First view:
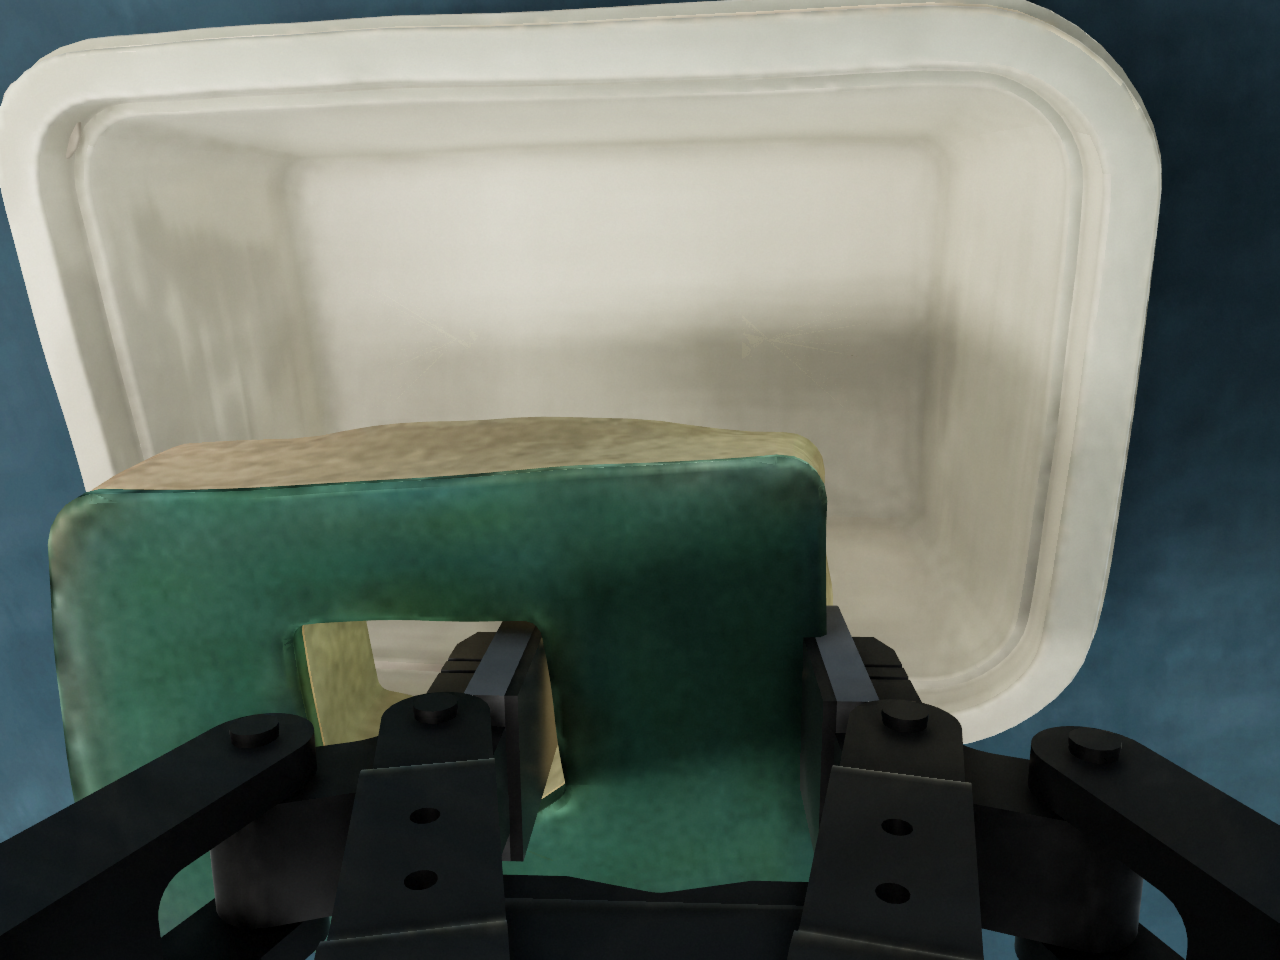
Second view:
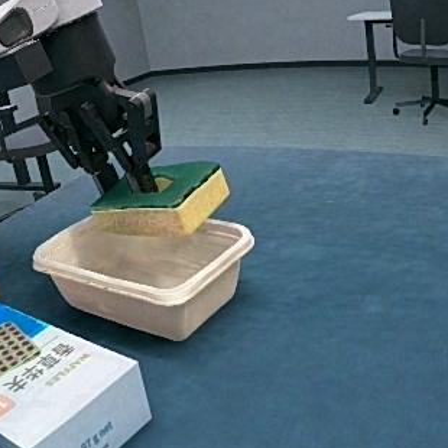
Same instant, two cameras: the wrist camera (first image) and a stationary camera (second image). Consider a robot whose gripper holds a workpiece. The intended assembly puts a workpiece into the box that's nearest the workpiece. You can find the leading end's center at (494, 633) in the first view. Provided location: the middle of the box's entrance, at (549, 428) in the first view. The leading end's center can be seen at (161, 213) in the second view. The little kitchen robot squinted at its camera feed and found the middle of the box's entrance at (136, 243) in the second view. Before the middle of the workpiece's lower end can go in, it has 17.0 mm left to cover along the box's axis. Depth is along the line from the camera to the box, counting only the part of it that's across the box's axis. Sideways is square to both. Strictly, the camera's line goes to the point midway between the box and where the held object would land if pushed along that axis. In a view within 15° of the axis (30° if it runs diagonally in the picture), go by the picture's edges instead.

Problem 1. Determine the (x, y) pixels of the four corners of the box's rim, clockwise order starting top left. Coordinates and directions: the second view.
(30, 255), (112, 208), (251, 230), (171, 294)

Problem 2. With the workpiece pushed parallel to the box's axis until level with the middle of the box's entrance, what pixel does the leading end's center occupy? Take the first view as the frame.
(520, 584)

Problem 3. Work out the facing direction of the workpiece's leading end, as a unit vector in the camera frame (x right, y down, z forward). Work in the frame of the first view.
[0.05, -0.21, 0.98]

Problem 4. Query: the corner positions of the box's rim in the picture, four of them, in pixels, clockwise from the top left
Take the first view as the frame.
(14, 94), (1124, 55), (1031, 729), (165, 678)

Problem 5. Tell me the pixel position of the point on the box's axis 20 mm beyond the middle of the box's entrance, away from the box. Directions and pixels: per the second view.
(131, 222)

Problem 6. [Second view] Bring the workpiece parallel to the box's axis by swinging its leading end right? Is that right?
no

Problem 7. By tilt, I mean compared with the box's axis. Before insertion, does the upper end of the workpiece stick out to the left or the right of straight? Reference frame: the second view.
left

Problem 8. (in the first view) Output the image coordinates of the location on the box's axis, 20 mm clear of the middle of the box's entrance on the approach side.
(519, 474)

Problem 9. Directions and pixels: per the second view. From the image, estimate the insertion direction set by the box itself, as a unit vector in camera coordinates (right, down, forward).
[0.18, 0.87, 0.46]

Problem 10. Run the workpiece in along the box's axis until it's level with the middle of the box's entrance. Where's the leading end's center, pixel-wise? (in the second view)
(164, 230)

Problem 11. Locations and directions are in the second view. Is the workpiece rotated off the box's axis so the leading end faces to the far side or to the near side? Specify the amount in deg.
4° to the far side

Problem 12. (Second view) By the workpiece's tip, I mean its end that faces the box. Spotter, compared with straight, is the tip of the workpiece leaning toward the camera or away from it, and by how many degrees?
Away from the camera, 4°

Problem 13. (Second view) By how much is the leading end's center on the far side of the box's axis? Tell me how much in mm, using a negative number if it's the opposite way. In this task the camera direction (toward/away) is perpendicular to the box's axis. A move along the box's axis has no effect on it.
16.1

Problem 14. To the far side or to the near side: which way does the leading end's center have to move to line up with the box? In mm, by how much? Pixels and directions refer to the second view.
16.1 mm to the near side

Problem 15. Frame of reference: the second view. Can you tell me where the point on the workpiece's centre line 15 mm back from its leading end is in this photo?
(155, 198)

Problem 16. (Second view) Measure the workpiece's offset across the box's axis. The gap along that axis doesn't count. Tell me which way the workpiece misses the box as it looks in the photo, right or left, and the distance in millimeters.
Right, 26.8 millimeters

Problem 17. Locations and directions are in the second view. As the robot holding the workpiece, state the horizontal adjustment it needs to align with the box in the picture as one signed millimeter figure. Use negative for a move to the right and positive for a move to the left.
+26.8 mm
